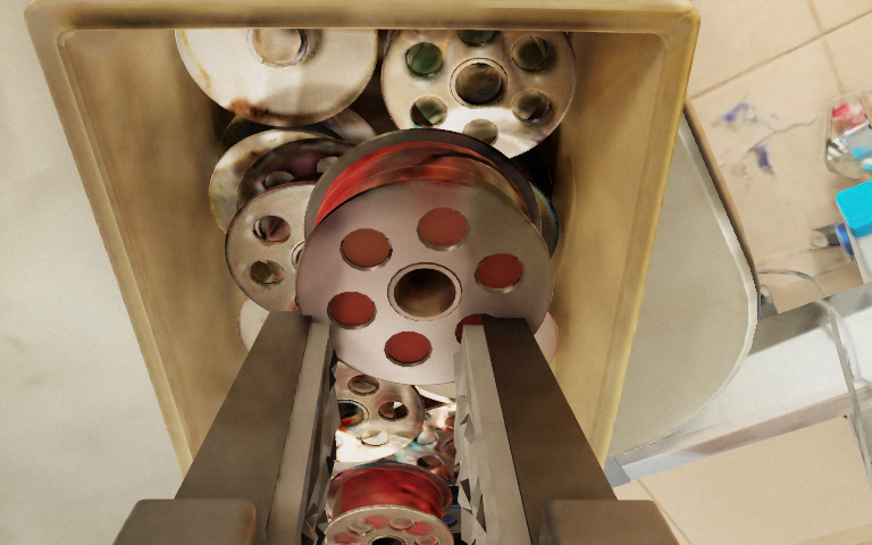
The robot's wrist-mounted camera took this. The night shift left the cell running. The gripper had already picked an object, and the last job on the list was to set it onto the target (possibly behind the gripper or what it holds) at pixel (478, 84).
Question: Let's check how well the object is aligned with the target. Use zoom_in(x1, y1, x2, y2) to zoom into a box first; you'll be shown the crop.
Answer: zoom_in(160, 0, 690, 530)
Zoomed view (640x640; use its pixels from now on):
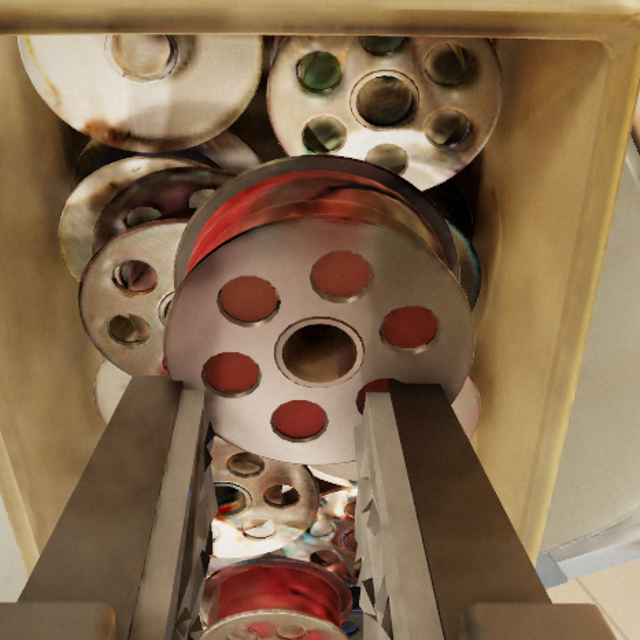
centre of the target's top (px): [384, 101]
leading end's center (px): [317, 280]
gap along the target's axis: 27 mm
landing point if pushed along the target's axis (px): [318, 127]
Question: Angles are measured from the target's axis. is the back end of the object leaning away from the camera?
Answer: no
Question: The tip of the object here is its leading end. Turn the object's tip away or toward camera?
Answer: toward
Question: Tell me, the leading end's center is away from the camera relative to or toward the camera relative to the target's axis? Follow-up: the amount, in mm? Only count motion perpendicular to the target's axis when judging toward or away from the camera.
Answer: 3 mm away
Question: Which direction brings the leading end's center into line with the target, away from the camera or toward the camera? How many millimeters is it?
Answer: 3 mm toward
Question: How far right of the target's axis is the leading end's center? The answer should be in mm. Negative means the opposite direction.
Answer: -7
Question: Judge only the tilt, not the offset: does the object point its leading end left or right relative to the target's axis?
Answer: left
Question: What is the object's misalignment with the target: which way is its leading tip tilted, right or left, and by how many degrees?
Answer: Left, 2 degrees
